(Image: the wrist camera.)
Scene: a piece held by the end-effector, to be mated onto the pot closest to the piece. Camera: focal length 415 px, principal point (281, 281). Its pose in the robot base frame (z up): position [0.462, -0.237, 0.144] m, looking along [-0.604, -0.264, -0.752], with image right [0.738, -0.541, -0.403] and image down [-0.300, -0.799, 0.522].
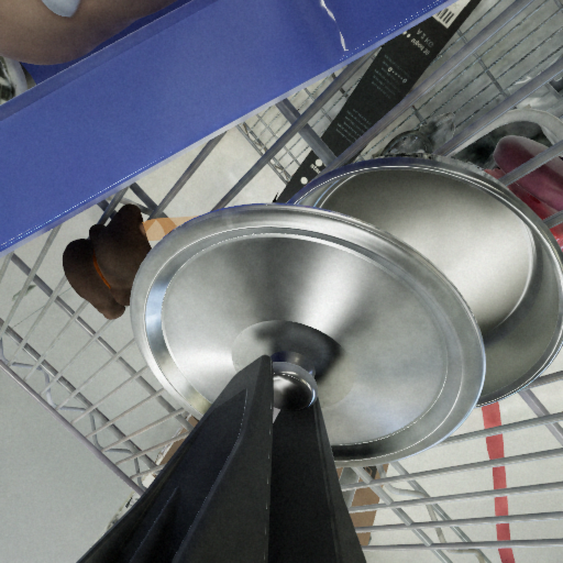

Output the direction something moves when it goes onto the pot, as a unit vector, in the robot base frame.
[0.00, 0.00, -1.00]

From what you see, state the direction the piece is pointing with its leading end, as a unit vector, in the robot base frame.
[-0.12, 0.13, -0.98]

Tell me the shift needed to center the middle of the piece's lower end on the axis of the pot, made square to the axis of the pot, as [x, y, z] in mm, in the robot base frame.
[17.4, -12.9, 0.0]

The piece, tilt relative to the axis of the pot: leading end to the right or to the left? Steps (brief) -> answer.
Leading end at (294, 356)
10 mm back along its center line: (286, 383)
If it were straight, that would be at (280, 380)
The difference has a component of 6.5 px to the right
At about 3.7 px/mm, that's 6.5 / 3.7 = 1.8 mm
Its back end leans asin(1.8 / 10) = 10° that way, so its leading end points to the left
Final answer: left
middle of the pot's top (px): (393, 307)
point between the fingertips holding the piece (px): (277, 386)
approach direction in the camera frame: [0.40, -0.52, 0.75]
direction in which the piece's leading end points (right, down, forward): [0.24, -0.58, 0.78]
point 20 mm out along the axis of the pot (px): (380, 345)

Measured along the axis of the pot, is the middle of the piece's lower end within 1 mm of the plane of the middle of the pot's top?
no
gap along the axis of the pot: 34.6 mm
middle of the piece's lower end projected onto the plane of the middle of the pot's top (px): (332, 291)
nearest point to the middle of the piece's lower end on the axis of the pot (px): (368, 379)
